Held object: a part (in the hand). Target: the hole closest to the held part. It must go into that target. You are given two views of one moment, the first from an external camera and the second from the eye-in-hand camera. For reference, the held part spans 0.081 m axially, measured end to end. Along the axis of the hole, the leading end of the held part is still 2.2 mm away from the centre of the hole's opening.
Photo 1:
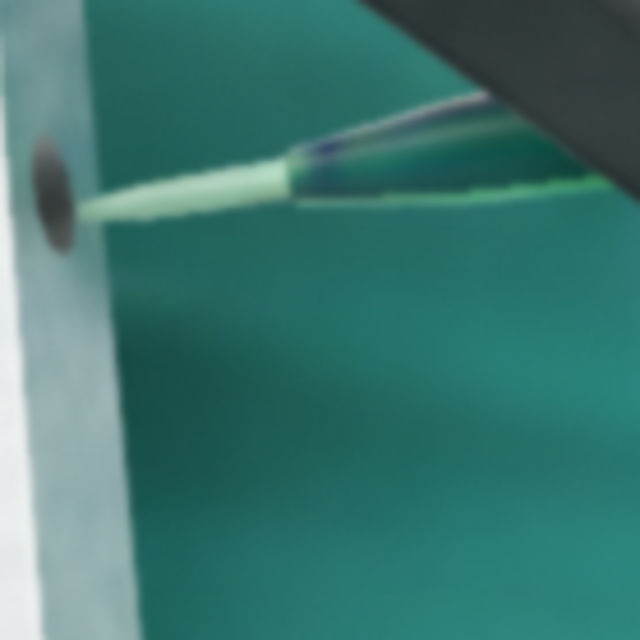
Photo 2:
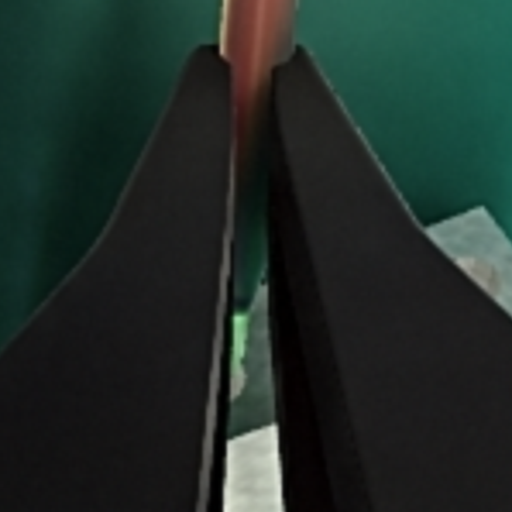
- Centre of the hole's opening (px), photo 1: (53, 194)
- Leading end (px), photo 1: (80, 212)
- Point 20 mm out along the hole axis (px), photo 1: (373, 135)
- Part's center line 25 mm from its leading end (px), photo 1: (498, 145)
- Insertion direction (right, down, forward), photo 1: [-0.92, 0.20, 0.33]
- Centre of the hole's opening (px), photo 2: (210, 377)
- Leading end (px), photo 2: (232, 372)
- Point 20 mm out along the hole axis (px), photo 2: (216, 274)
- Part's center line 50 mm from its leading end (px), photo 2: (258, 35)
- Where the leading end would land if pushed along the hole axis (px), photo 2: (232, 382)
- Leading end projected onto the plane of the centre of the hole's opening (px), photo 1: (47, 218)
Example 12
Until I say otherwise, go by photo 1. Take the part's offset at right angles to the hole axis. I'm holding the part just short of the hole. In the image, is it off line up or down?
down
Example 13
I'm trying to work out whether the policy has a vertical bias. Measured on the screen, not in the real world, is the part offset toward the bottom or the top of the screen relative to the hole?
Bottom
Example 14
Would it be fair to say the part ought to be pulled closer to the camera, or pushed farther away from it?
pushed
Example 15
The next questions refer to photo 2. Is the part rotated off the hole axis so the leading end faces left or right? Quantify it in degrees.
0°
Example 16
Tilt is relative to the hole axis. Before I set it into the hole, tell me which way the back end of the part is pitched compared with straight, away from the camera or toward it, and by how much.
Away from the camera by 2°
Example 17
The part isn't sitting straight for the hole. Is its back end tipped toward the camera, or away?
Away
